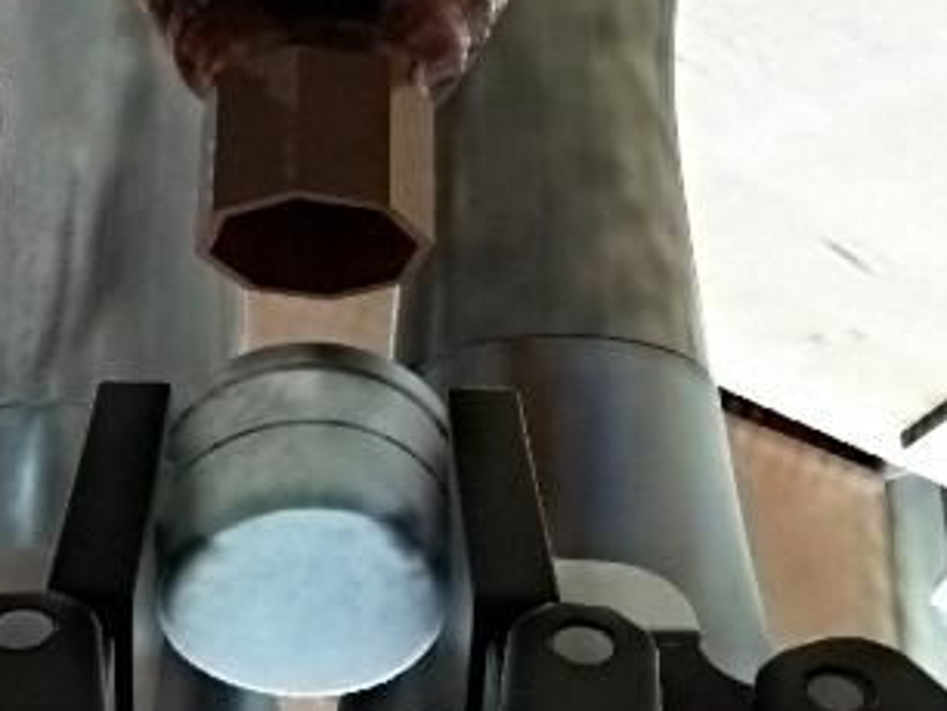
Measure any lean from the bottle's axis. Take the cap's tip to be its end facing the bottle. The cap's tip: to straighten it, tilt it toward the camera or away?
Toward, by 27.1°.
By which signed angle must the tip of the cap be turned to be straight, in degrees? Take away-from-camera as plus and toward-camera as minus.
-27.1°
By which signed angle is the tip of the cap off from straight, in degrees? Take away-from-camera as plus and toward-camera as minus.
+27.1°
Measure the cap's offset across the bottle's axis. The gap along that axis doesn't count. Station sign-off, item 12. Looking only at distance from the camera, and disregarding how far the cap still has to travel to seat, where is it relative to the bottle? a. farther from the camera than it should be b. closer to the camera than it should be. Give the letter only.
a
